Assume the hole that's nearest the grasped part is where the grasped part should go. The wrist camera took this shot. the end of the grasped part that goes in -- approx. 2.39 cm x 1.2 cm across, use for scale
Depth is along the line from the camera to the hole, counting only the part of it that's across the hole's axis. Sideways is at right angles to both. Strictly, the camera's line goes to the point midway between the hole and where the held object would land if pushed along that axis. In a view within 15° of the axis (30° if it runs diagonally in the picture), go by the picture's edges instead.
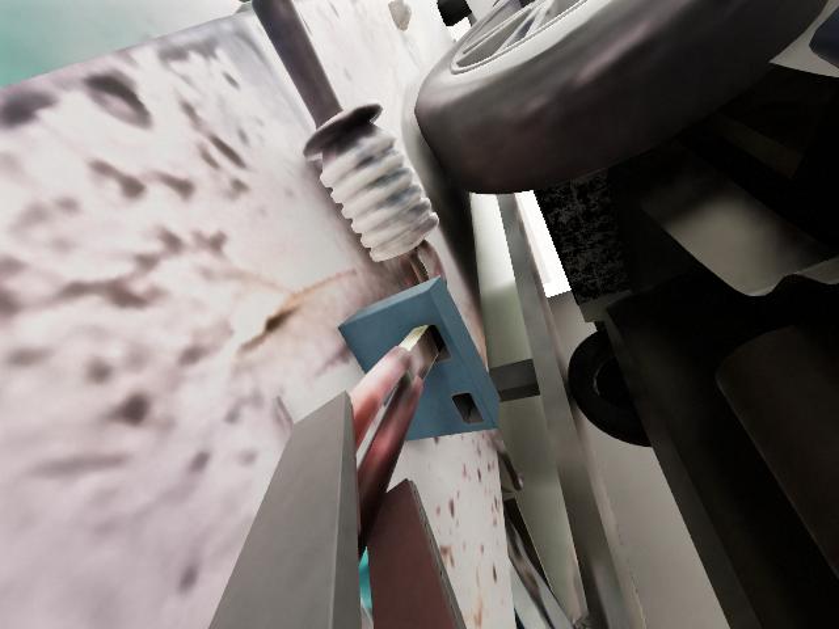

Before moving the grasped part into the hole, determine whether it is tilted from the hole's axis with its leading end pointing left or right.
left
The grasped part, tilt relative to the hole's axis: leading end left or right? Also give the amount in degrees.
left, 2 degrees
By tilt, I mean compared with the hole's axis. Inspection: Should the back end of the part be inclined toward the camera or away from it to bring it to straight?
The back end should be inclined 3° away from the camera.
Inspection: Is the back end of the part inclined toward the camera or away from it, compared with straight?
The back end is inclined 3° toward the camera.
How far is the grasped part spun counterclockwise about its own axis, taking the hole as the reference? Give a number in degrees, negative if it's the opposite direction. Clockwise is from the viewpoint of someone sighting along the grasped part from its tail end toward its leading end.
-4
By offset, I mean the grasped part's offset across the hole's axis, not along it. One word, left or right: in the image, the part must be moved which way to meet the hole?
right
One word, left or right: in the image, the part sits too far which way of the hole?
left
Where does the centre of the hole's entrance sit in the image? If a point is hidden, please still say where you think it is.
(433, 343)
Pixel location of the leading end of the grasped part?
(426, 339)
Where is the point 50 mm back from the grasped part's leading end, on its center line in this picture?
(403, 381)
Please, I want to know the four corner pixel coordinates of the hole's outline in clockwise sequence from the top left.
(415, 330), (434, 323), (451, 357), (433, 362)
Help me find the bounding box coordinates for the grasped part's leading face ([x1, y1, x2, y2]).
[414, 324, 437, 353]
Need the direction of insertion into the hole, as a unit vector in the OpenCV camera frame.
[0.31, -0.40, 0.86]
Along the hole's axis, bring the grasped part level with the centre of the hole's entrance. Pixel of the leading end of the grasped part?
(426, 338)
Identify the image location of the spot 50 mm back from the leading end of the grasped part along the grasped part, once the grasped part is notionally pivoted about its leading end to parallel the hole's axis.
(398, 382)
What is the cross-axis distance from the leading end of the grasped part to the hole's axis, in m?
0.0063 m
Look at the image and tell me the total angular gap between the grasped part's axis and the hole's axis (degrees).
4 degrees
